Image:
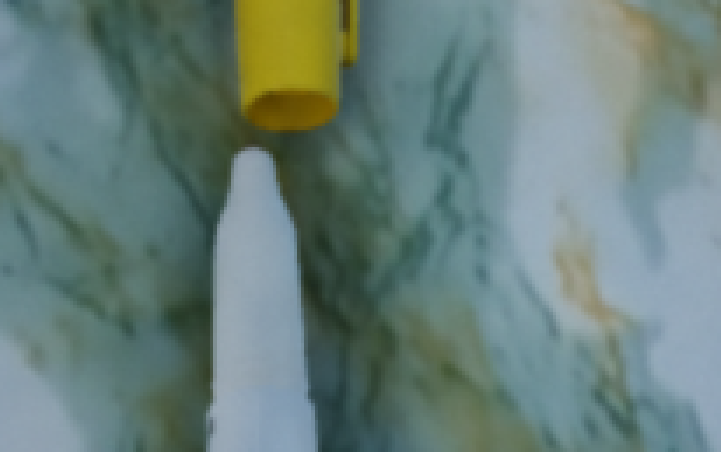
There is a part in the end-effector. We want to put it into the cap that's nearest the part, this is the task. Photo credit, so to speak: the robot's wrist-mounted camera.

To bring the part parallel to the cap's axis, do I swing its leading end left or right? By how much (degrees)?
Right, 1°
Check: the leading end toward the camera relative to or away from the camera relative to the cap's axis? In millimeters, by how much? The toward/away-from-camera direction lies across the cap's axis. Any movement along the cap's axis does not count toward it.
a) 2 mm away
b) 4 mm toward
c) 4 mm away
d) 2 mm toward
b
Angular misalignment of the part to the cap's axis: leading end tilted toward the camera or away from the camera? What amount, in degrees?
Away, 15°
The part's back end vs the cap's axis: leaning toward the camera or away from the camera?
Toward
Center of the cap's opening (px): (291, 111)
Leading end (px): (252, 142)
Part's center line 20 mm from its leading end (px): (257, 299)
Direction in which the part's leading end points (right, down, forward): [-0.01, -0.87, 0.49]
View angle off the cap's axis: 63°
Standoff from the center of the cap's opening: 5 mm
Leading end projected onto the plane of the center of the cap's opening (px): (251, 95)
